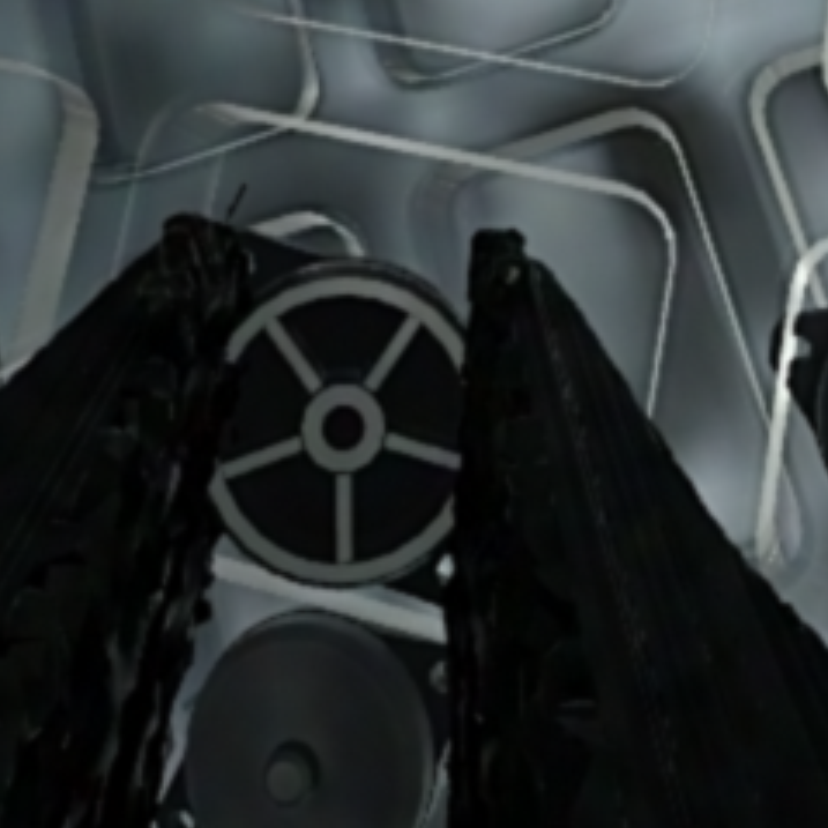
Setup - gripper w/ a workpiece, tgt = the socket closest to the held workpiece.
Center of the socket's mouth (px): [377, 317]
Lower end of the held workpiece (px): [344, 407]
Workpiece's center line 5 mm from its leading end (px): [343, 422]
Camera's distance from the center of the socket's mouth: 12.1 cm
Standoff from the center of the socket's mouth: 13.6 mm
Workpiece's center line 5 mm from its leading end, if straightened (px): [321, 416]
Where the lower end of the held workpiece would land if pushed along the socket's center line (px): [397, 386]
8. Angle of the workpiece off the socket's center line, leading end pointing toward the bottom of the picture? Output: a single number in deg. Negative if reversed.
-8
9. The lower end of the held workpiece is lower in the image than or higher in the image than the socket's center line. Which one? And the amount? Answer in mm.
Lower, 5.1 mm
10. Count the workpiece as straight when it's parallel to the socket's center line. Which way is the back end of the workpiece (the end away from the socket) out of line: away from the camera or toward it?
Toward it
